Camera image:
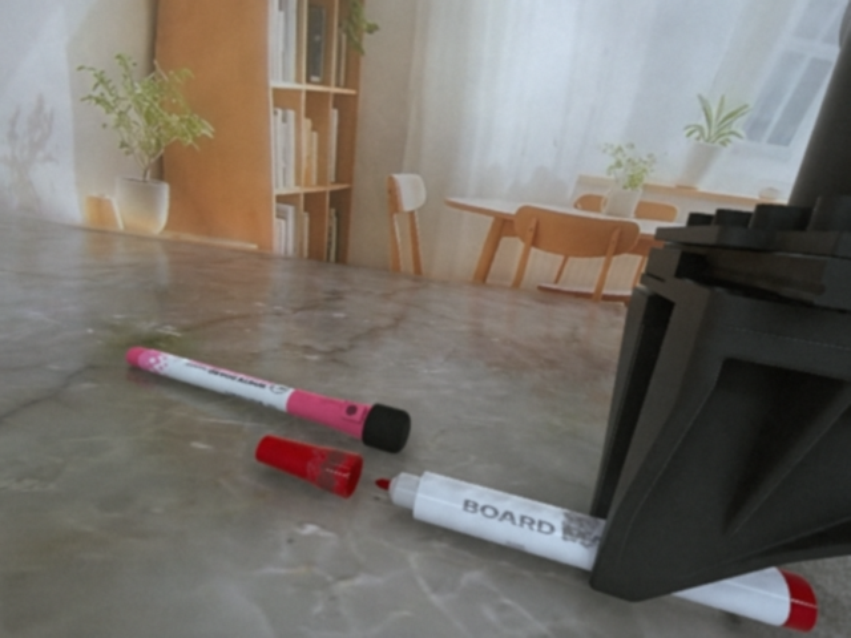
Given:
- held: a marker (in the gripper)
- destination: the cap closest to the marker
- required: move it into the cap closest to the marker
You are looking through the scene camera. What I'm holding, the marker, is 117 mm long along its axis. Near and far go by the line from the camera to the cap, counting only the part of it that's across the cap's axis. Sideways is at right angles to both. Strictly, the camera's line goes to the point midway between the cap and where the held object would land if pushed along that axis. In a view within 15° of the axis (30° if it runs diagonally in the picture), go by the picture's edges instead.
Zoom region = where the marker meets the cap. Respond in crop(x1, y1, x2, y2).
crop(320, 390, 460, 530)
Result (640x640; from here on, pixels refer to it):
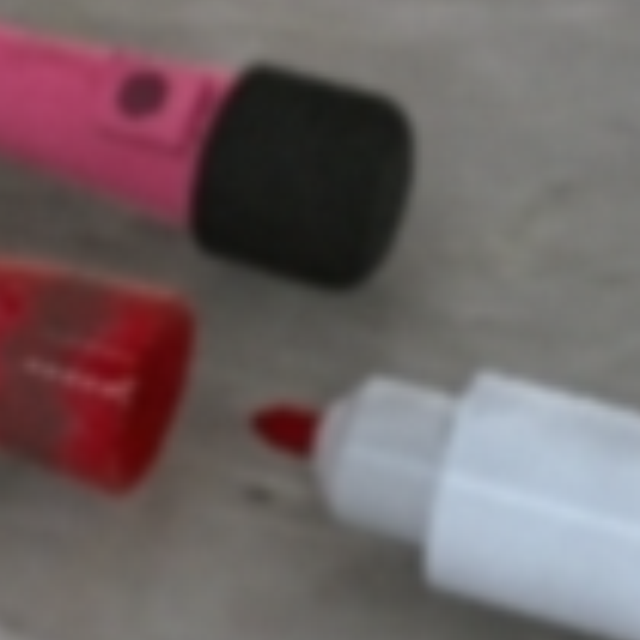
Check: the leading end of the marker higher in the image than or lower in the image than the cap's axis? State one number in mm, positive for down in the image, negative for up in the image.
-1
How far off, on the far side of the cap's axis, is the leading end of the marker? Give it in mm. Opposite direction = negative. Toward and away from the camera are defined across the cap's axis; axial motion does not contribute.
0
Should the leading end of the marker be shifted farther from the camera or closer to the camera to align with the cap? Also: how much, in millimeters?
0 mm
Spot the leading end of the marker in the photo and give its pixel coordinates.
(249, 418)
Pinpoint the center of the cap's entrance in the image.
(155, 397)
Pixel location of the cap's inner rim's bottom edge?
(123, 491)
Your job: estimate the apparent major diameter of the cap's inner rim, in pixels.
193 px
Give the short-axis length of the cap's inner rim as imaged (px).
52 px
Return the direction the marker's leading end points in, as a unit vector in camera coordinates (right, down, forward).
[-0.96, -0.18, 0.22]
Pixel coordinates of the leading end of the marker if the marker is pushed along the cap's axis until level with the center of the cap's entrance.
(159, 389)
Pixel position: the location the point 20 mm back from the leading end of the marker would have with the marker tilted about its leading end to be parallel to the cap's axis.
(524, 504)
